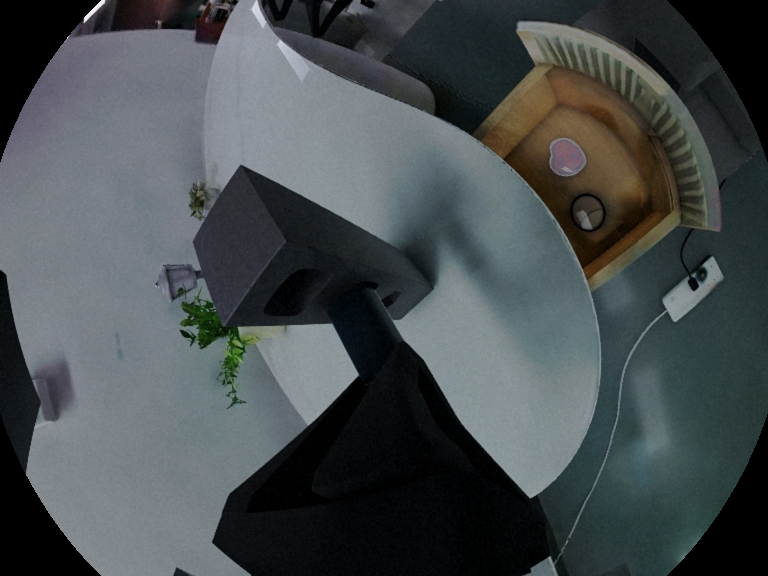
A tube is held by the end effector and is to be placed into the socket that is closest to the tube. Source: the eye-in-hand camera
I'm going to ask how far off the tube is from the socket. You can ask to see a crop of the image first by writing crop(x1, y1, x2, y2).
crop(270, 250, 400, 380)
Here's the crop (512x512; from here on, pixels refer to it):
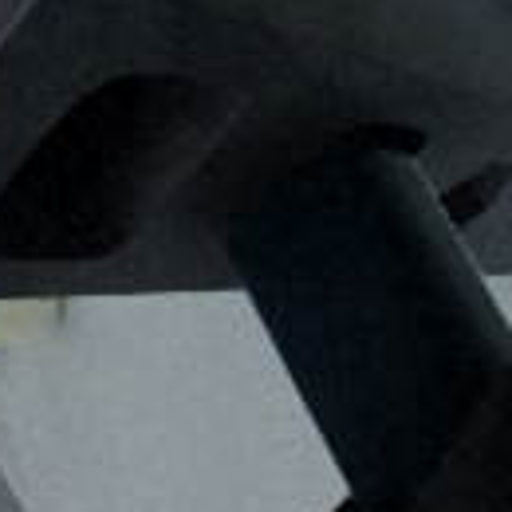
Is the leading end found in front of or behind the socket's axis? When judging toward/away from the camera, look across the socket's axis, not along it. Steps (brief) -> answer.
Leading end at (315, 201), socket at (329, 195)
Gap along the axis ≈ 3.2 mm
Pushed straight in, it lands at (300, 180)
Its miss has a component of 29.2 px toward the viewer
Scale that way ≈ 3.18 px/mm
Offset = 29.2 / 3.18 = 9.2 mm
Answer: In front
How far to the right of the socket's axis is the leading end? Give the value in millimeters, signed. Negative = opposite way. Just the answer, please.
-1.7
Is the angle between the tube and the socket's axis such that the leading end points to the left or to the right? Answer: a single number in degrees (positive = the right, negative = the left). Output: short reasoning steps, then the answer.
Leading end at (315, 201)
30 mm back along its center line: (443, 433)
If it were straight, that would be at (473, 412)
The difference has a component of 36.9 px to the left
At about 9.39 px/mm, that's 36.9 / 9.39 = 3.9 mm
Its tail end leans asin(3.9 / 30) = 7° that way, so its leading end points to the right
Answer: 7
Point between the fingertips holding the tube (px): (475, 461)
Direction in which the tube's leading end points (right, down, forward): [-0.48, -0.81, 0.33]
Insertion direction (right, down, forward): [-0.59, -0.73, 0.33]
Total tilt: 8°
